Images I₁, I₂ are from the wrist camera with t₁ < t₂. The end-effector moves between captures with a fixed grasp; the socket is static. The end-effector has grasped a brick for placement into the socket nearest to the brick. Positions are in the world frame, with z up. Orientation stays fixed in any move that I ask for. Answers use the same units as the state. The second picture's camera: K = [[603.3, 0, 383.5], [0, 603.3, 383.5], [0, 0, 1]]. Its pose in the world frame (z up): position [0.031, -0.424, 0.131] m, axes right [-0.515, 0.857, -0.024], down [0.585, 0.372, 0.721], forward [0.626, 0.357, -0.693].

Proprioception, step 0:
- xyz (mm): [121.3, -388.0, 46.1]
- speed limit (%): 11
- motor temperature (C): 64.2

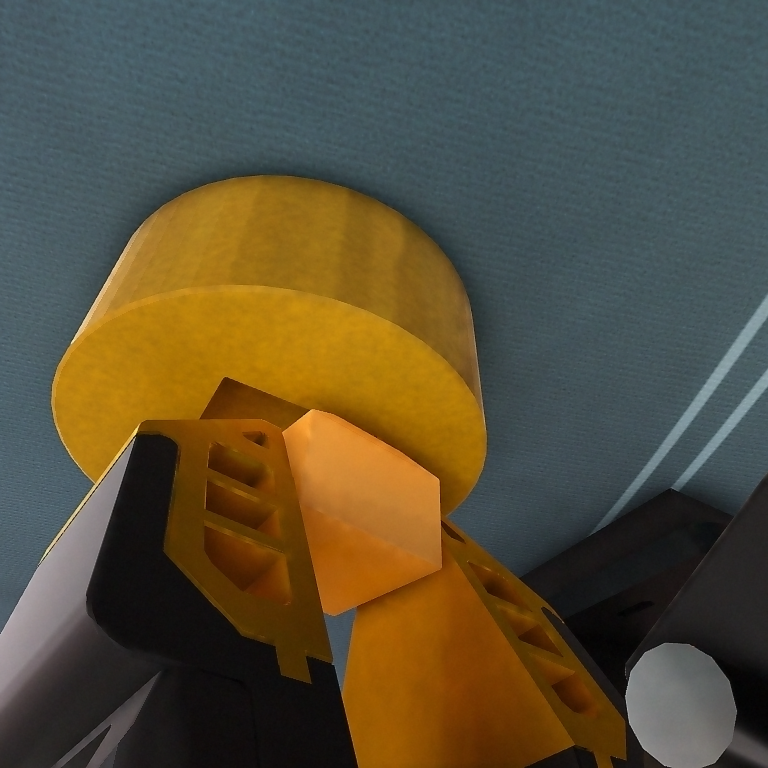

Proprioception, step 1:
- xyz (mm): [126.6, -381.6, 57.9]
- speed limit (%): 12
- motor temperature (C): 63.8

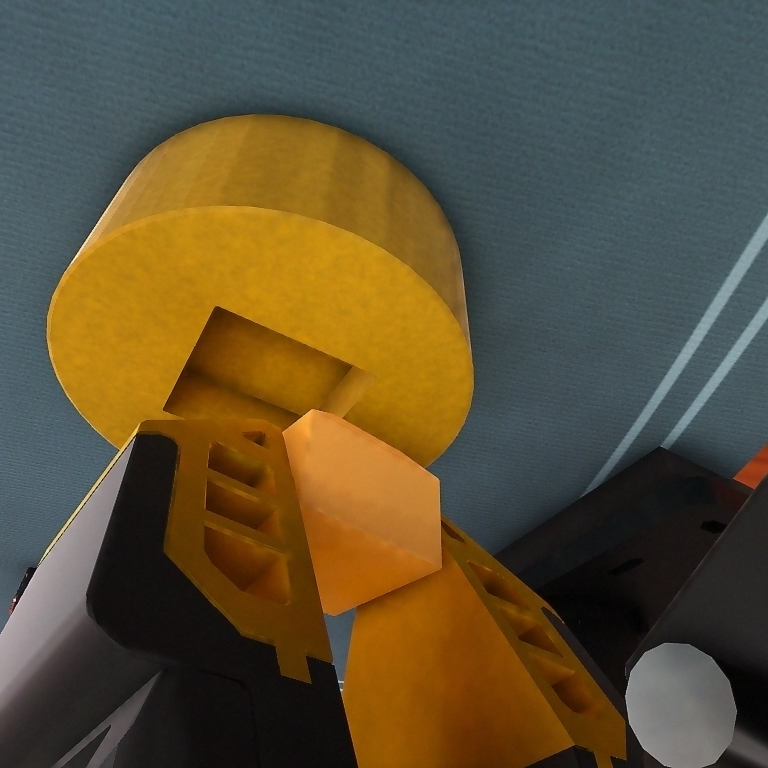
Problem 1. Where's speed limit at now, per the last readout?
12%
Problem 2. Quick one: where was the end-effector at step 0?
[121.3, -388.0, 46.1]
